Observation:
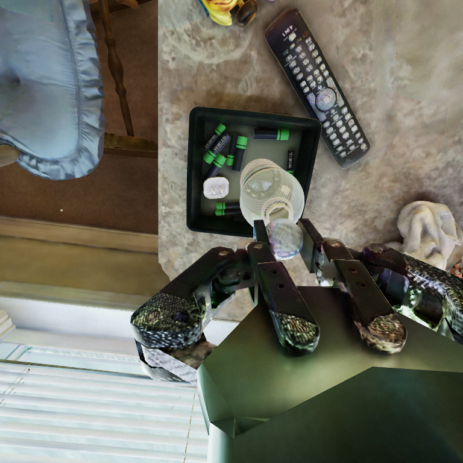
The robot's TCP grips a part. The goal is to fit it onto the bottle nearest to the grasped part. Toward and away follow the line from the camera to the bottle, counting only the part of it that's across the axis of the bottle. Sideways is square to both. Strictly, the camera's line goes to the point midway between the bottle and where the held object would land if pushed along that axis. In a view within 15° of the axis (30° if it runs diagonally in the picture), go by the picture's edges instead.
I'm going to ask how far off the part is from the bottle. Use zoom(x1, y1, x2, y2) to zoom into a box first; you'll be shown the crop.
zoom(230, 170, 330, 270)
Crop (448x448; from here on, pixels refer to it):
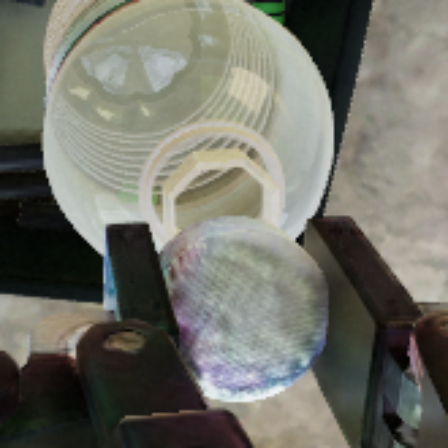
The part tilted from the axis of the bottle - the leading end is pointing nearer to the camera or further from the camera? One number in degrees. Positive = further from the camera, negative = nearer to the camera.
+8
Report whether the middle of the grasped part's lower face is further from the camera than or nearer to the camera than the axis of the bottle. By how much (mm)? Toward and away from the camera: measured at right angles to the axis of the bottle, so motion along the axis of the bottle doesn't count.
further, 0.8 mm
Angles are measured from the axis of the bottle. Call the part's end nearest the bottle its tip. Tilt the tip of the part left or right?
Right
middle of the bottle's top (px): (222, 214)
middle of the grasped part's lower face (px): (228, 301)
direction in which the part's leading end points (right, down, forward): [0.02, -0.22, 0.97]
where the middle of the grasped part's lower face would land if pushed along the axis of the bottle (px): (198, 229)
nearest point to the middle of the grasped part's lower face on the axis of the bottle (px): (257, 283)
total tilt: 9°
